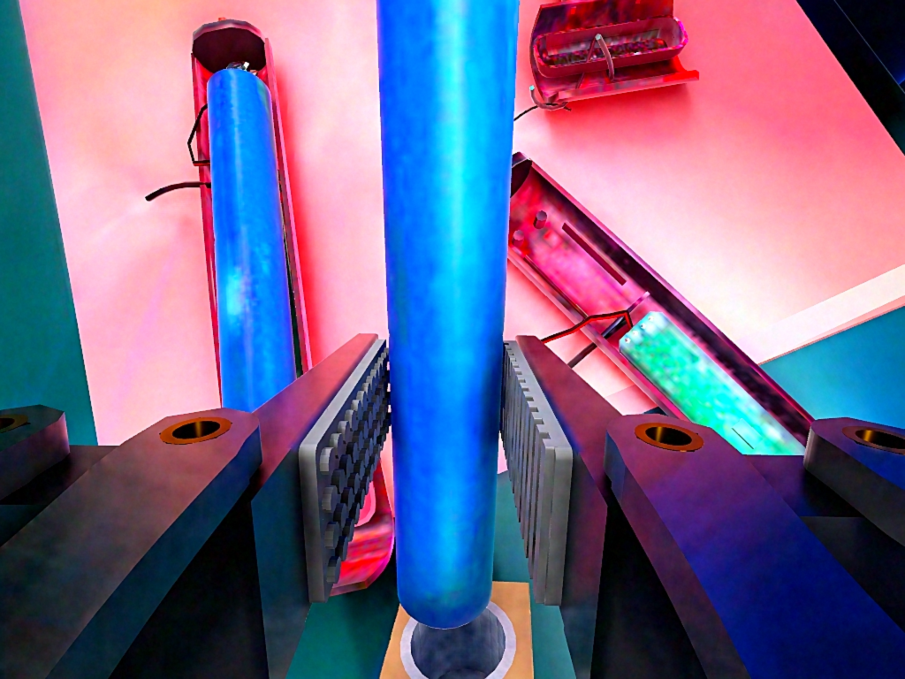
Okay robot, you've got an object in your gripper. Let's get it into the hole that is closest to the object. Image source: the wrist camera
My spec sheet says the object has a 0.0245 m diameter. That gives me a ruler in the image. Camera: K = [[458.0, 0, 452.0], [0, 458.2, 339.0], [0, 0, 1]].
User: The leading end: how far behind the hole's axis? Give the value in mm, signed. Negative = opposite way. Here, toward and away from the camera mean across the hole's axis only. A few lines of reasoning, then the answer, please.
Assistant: Leading end at [444, 591], hole at [457, 639]
Gap along the axis ≈ 15.6 mm
Pushed straight in, it lands at [448, 638]
Its miss has a component of 2.5 px away from the viewer
Scale that way ≈ 3.31 px/mm
Offset = 2.5 / 3.31 = 0.8 mm
So: +0.8

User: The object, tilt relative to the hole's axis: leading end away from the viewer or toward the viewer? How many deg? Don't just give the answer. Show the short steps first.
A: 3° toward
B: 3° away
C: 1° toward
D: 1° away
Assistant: Leading end at [444, 591]
50 mm back along its center line: [445, 420]
If it were straight, that would be at [429, 416]
The difference has a component of 4.7 px toward the viewer
At about 1.89 px/mm, that's 4.7 / 1.89 = 2.5 mm
Its tail end leans asin(2.5 / 50) = 3° that way, so its leading end points away from the viewer
So: B
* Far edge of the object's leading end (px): [442, 556]
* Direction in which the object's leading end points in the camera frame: [-0.01, 0.95, 0.31]
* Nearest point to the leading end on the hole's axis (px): [454, 592]
